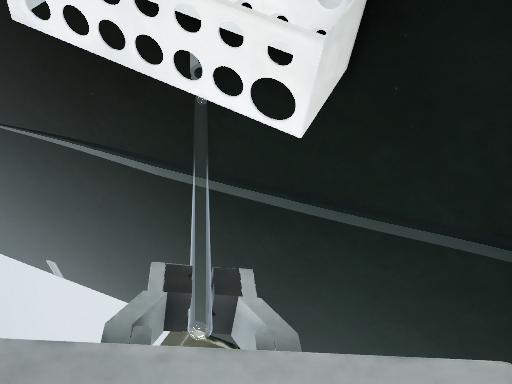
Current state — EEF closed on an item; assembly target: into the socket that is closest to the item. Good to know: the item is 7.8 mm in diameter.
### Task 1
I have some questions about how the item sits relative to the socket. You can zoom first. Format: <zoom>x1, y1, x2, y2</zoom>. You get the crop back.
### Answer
<zoom>160, 30, 260, 130</zoom>
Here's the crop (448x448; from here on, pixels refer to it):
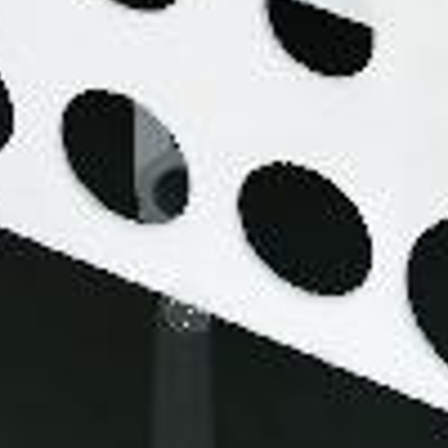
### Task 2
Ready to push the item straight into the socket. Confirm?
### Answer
Yes. It's lined up and straight, so push it straight in.
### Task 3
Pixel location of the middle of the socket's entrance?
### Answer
[179, 193]
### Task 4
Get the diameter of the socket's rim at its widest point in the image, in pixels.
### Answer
53
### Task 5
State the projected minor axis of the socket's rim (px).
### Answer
51
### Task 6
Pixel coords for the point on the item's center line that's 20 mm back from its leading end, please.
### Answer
[183, 361]
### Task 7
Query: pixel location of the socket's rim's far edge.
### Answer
[181, 218]
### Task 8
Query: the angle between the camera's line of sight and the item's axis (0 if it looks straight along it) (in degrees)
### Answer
22
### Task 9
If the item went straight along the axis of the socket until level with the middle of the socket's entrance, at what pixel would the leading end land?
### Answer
[176, 192]
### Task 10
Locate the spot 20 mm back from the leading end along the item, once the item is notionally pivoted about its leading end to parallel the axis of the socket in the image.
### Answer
[186, 358]
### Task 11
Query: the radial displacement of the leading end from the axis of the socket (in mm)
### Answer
0.5
